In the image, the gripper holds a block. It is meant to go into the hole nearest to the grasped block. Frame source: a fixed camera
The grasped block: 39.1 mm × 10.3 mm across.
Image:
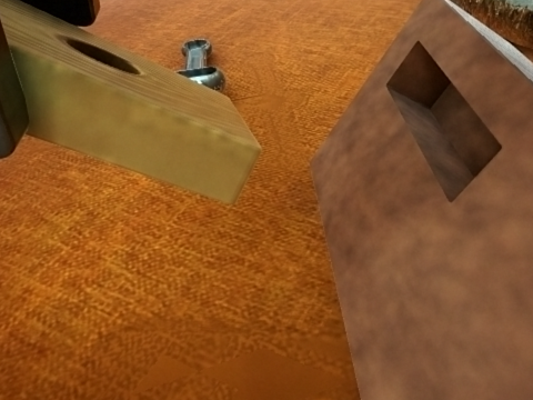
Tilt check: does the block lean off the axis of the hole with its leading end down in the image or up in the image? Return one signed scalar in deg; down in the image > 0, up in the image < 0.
1.2
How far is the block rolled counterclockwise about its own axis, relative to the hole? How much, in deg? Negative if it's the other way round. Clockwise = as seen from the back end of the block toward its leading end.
18.3
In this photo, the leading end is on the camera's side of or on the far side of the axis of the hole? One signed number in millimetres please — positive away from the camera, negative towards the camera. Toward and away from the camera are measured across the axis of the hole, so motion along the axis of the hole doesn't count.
15.3
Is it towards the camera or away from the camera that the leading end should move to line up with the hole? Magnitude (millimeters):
15.3 mm towards
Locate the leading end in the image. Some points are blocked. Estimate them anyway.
(232, 142)
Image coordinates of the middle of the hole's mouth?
(431, 109)
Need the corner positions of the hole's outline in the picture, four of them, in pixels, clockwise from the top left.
(418, 39), (503, 147), (450, 204), (385, 85)
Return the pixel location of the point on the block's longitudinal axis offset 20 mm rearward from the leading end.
(124, 98)
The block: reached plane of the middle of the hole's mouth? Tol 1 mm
no
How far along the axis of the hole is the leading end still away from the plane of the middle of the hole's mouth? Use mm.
28.1 mm
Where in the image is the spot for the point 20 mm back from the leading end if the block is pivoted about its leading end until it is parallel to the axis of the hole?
(124, 100)
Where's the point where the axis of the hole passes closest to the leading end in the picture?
(302, 39)
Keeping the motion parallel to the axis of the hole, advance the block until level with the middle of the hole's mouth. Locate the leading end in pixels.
(351, 189)
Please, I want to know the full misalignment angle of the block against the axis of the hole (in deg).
1.3
